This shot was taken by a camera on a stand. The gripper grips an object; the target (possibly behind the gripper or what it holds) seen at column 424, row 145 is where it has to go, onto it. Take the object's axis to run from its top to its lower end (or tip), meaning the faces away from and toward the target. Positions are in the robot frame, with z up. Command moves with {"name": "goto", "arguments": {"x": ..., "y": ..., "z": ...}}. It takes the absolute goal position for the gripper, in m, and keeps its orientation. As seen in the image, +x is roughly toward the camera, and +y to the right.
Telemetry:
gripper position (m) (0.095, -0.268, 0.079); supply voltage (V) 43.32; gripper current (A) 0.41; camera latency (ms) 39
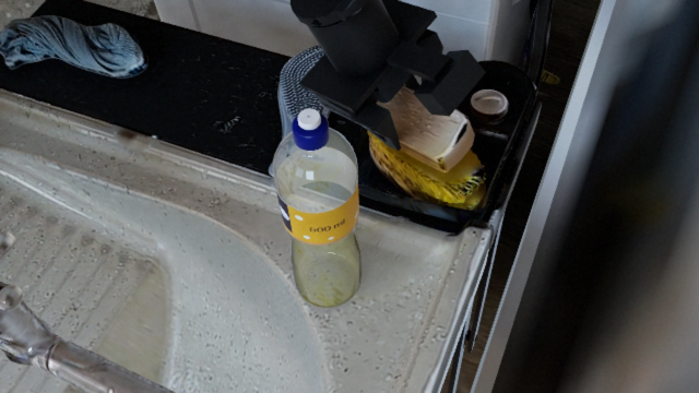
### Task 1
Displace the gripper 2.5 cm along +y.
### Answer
{"name": "goto", "arguments": {"x": 0.095, "y": -0.243, "z": 0.079}}
